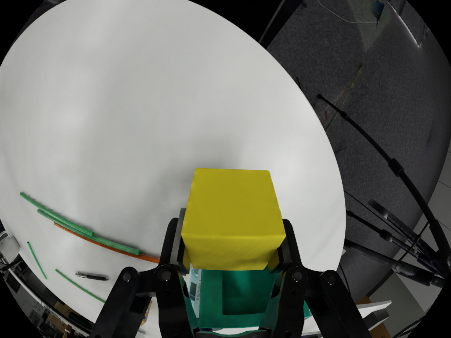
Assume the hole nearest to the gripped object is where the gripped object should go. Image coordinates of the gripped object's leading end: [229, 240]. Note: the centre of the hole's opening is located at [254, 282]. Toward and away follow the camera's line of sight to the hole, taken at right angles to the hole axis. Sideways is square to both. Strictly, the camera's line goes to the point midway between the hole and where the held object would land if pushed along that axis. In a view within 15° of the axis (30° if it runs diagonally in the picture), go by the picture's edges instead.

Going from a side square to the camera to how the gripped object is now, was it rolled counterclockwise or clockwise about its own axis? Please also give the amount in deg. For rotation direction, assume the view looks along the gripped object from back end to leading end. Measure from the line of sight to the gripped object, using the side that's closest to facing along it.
counterclockwise, 5°
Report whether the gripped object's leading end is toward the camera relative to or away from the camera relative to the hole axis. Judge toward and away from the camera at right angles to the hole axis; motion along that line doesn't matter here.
away
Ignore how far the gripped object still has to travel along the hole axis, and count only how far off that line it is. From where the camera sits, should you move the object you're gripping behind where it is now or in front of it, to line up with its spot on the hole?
In front
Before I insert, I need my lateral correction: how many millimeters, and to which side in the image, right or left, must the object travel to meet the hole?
30.1 mm, right
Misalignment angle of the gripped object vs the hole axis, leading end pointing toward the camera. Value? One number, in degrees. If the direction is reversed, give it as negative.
1
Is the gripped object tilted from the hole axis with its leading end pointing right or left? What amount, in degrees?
0°
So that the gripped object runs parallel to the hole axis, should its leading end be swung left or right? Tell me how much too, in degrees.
0°
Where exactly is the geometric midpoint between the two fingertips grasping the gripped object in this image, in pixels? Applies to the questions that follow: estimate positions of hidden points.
[231, 213]
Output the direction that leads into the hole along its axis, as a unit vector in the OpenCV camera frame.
[-0.04, 0.78, 0.63]
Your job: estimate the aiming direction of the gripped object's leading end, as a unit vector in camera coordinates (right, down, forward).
[-0.03, 0.79, 0.62]
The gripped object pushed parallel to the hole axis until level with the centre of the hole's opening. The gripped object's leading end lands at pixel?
[227, 249]
